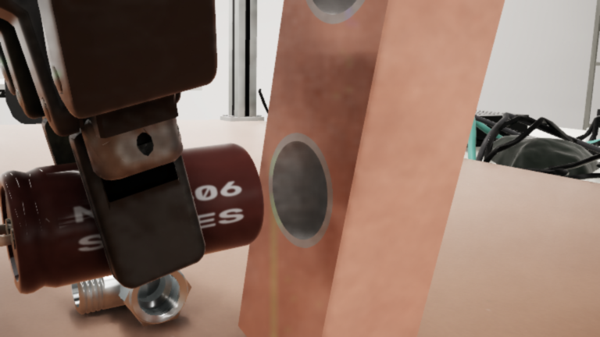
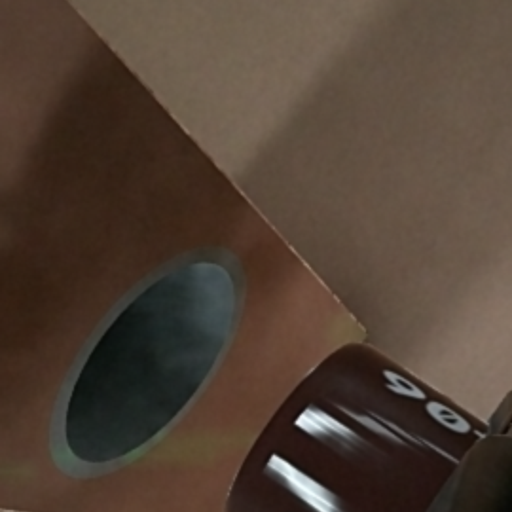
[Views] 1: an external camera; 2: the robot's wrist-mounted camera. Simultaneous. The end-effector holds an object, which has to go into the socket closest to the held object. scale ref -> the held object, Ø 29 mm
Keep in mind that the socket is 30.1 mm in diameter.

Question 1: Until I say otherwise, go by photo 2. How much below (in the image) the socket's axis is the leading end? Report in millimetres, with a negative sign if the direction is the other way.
-2.2
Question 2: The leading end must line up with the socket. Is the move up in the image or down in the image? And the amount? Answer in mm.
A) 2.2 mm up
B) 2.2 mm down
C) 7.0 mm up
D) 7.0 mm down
B
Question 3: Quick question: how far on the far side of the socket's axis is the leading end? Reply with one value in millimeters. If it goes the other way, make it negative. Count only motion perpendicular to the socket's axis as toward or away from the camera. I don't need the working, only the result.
-2.1
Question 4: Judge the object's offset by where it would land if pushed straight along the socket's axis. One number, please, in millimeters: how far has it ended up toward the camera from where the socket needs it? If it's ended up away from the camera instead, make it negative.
+2.1 mm
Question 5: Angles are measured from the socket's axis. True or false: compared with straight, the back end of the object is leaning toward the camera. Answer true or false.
false
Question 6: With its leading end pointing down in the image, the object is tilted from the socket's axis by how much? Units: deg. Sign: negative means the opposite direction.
-1
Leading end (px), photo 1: (241, 193)
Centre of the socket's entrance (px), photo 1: (298, 190)
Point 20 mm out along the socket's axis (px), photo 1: (240, 196)
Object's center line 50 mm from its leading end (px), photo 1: (54, 226)
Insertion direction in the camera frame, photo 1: [0.83, -0.07, 0.55]
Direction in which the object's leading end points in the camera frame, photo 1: [0.85, -0.14, 0.51]
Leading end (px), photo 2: (294, 431)
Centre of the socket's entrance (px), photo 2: (156, 363)
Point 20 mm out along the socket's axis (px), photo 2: (282, 445)
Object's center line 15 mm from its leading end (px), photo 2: (392, 497)
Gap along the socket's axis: 20.9 mm
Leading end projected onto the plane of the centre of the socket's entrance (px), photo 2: (160, 345)
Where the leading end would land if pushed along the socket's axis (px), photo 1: (303, 187)
